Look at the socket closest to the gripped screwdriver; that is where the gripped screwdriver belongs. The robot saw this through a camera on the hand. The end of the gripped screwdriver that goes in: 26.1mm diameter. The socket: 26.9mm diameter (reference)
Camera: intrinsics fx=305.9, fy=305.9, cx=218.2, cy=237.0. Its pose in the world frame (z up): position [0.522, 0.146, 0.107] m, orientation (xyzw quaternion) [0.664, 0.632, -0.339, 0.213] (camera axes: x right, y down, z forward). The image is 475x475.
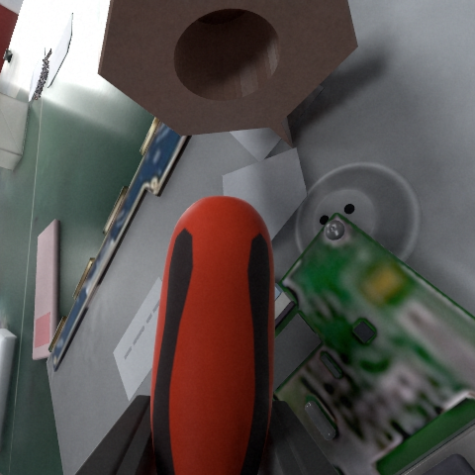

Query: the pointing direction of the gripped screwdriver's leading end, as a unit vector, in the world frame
[-1.00, 0.00, -0.04]
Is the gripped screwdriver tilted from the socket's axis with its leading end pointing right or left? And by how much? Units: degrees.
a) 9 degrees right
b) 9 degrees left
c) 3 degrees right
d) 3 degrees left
a
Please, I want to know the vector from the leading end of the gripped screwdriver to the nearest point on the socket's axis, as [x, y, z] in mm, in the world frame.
[-1.4, 8.5, 2.9]
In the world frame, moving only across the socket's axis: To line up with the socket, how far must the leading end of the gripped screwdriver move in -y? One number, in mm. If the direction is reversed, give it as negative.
-8.5
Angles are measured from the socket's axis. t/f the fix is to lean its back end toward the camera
true
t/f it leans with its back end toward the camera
false
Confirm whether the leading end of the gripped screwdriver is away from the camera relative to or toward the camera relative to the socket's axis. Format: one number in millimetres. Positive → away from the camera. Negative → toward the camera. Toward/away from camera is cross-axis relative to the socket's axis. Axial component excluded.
7.8
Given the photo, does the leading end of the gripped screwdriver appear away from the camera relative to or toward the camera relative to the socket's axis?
Away
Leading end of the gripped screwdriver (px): (223, 201)
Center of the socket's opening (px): (227, 62)
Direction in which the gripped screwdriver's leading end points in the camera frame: [0.06, -0.98, 0.21]
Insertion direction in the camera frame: [-0.09, -0.95, 0.29]
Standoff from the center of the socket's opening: 34.5 mm
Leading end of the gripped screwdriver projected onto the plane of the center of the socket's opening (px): (212, 87)
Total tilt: 10 degrees
